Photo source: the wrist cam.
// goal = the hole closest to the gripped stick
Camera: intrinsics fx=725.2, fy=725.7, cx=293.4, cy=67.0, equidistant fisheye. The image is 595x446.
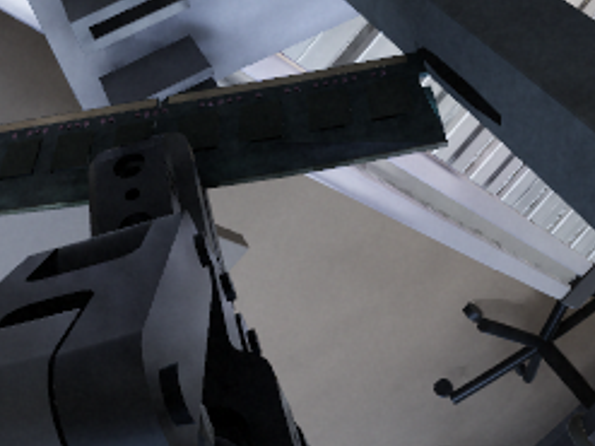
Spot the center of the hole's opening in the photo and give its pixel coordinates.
(455, 81)
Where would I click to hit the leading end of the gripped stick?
(434, 95)
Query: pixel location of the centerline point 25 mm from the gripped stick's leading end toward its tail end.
(319, 115)
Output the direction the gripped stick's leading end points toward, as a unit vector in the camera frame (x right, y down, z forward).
[0.98, -0.18, -0.08]
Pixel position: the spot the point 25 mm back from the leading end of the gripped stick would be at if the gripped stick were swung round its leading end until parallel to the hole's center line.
(333, 147)
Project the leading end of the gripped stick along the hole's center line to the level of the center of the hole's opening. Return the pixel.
(462, 80)
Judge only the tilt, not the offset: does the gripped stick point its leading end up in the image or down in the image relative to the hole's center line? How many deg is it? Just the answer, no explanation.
17 degrees down
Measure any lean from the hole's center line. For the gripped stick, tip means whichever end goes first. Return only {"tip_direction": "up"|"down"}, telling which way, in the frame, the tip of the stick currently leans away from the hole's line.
{"tip_direction": "down"}
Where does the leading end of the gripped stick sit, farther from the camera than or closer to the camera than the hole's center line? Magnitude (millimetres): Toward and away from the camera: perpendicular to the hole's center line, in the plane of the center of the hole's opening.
4.0 mm closer
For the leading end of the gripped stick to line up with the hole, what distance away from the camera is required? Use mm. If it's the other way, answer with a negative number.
4.0
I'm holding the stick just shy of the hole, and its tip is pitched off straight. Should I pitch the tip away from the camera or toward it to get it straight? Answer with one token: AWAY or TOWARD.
AWAY
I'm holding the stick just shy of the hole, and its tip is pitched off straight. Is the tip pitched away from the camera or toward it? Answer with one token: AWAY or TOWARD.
TOWARD
